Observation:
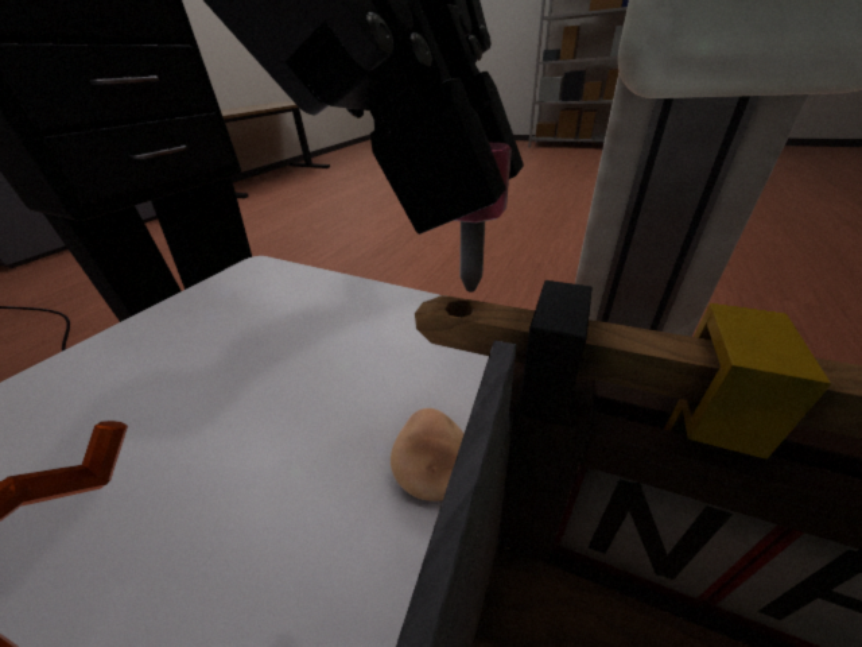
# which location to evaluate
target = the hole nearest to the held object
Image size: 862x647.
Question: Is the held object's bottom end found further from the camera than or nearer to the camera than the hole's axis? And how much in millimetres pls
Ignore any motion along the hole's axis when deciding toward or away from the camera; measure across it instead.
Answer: 5.9 mm further
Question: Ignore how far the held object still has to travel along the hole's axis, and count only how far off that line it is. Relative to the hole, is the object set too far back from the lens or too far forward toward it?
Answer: Too far back from the lens, 5.9 mm.
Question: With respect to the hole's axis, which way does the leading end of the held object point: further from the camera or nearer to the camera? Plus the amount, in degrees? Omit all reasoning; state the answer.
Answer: 1.1° nearer
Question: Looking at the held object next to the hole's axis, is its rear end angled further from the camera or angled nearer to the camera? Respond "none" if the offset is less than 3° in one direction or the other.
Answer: none
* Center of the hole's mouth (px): [460, 308]
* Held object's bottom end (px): [470, 290]
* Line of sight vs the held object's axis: 60.2°
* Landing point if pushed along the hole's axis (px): [470, 294]
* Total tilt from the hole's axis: 1.5°
